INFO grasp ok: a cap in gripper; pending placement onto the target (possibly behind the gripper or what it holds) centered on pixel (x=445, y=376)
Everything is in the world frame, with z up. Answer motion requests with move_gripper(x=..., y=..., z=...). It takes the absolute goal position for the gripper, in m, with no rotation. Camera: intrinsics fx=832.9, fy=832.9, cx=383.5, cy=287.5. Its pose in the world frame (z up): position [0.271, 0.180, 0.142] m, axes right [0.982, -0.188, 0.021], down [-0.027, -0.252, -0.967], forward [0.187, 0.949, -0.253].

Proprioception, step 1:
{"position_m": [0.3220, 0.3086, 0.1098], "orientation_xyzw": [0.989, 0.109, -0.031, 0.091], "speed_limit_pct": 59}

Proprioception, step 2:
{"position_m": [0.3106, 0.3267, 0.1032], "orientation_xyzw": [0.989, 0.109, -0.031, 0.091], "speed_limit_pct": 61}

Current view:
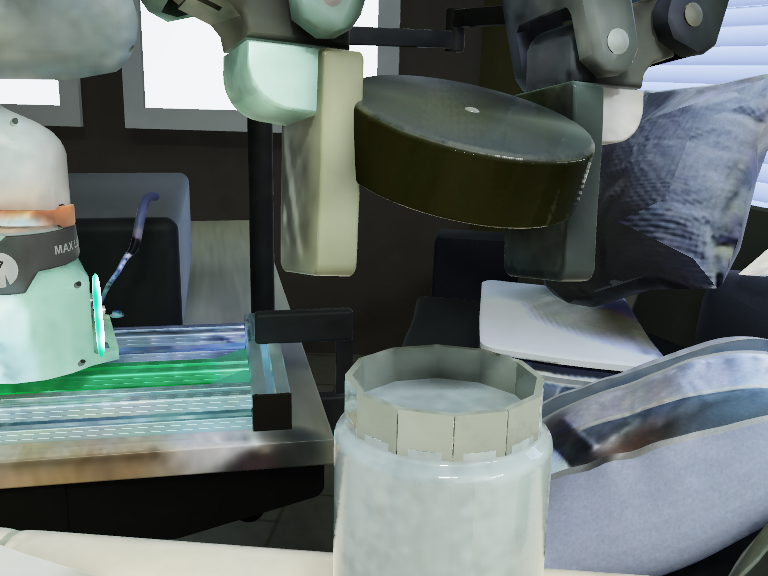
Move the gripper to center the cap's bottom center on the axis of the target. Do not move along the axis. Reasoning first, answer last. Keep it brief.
Now at [0.3106, 0.3267, 0.1032]
Move by [-0.0001, 0.0008, 0.0000]
x: 0.3106 - 0.0001 = 0.3105
y: 0.3267 + 0.0008 = 0.3275
z: 0.1032 + 0.0000 = 0.1032
Answer: move_gripper(x=0.3105, y=0.3275, z=0.1032)
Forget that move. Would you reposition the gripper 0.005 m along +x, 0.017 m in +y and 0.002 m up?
move_gripper(x=0.3156, y=0.3437, z=0.1052)
